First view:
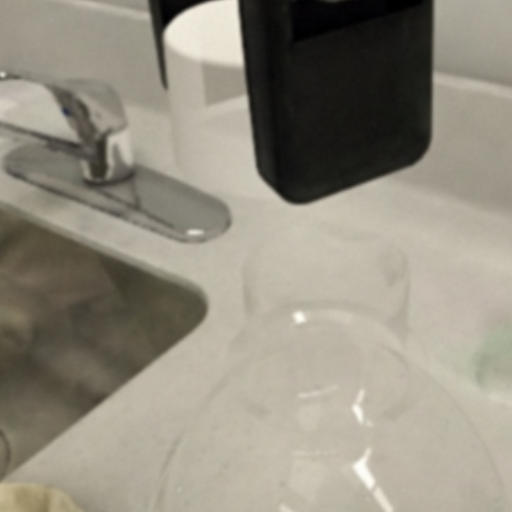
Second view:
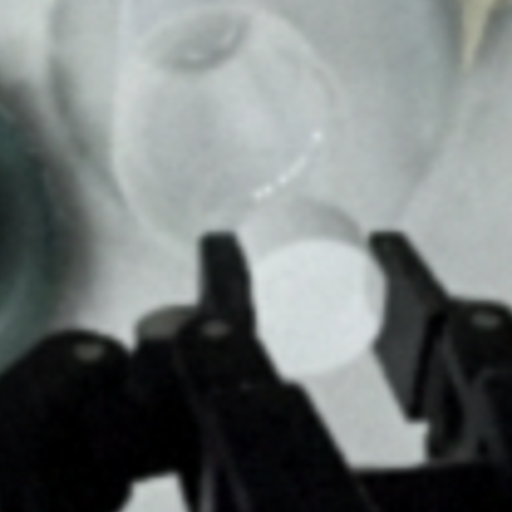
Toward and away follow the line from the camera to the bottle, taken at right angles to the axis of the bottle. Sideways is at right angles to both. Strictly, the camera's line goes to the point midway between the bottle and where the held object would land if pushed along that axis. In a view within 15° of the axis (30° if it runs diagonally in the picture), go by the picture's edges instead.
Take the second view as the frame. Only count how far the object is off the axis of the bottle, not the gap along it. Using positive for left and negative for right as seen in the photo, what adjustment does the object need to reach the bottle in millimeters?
+4.6 mm

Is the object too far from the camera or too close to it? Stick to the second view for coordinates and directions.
Too close to the camera, by 4.5 mm.

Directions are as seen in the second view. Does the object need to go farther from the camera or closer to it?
Farther from the camera, by 4.5 mm.

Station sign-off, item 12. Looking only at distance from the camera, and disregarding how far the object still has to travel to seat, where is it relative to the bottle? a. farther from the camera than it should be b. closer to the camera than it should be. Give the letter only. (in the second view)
b
